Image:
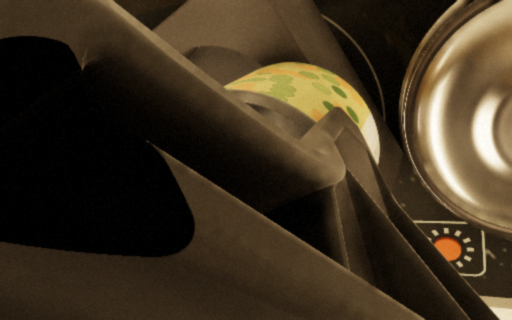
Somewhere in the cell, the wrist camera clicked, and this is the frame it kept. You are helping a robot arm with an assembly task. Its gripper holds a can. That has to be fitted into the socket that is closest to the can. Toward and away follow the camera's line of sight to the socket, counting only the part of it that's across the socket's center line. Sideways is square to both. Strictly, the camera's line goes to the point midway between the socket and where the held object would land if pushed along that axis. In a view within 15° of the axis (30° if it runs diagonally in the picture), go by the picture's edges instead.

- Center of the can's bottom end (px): (293, 146)
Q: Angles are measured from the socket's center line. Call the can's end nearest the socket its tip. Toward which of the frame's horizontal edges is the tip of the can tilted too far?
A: Toward the bottom edge
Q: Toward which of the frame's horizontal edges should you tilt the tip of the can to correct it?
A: Toward the top edge
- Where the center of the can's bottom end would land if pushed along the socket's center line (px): (296, 143)
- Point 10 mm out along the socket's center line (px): (207, 137)
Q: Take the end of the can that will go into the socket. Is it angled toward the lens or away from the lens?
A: Away from the lens
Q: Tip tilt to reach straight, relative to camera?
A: 5° toward the camera.
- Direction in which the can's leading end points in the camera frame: [0.34, -0.33, 0.88]
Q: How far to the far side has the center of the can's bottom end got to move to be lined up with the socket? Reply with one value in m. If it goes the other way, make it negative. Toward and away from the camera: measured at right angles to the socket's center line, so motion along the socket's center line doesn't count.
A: 0.0211
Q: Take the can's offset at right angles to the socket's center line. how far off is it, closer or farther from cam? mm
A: closer, 21.1 mm
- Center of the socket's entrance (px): (218, 128)
